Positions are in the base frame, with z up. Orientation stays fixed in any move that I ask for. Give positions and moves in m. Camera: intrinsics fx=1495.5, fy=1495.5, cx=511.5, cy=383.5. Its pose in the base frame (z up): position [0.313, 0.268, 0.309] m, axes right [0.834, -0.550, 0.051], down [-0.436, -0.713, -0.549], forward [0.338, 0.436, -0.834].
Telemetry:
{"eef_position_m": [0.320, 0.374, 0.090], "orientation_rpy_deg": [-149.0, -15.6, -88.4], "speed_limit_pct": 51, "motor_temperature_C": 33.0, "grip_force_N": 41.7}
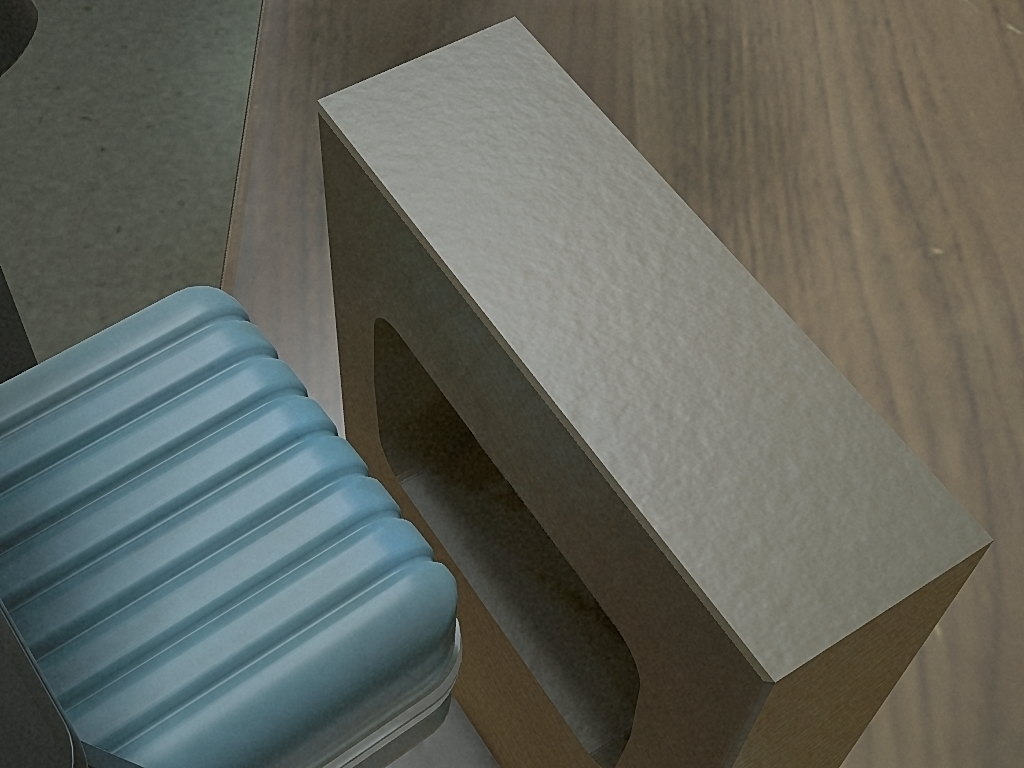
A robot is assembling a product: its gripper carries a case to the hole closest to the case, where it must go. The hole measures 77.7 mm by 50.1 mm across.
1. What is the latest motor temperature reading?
33.0 C

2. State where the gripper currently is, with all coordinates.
[0.320, 0.374, 0.090]

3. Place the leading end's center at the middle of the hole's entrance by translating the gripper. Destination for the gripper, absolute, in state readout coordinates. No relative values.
[0.336, 0.356, 0.082]
